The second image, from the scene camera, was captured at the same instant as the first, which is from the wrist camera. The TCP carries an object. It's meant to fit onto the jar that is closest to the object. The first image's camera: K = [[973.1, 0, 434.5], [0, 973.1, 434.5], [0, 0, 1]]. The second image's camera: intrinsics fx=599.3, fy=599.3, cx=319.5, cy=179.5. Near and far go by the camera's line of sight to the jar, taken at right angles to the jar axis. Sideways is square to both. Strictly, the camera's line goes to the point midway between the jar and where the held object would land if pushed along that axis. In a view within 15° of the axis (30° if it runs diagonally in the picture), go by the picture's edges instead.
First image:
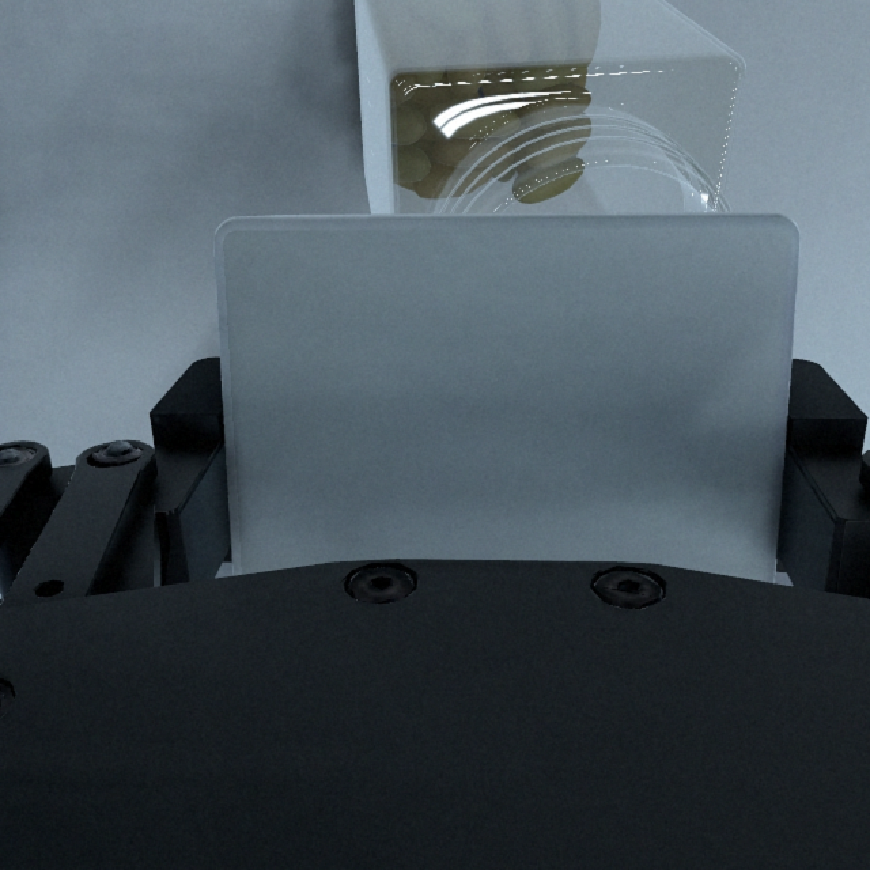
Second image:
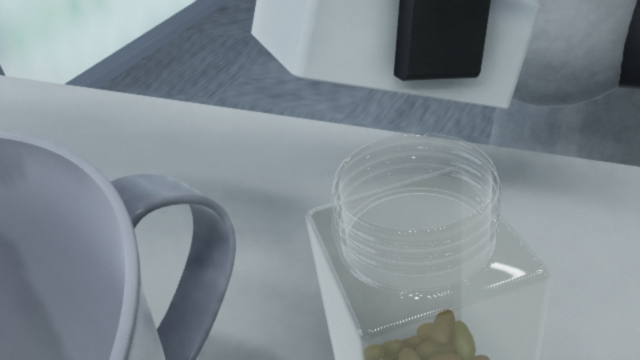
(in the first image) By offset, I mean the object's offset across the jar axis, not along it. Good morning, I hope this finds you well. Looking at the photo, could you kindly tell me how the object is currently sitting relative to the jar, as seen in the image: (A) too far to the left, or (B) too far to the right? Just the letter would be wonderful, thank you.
A
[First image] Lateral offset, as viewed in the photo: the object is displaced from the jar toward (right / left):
Left
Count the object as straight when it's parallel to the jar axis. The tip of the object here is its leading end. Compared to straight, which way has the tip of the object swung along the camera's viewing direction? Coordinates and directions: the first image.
Away from the camera
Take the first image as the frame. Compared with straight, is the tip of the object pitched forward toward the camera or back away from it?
The tip is pitched back away from the camera.
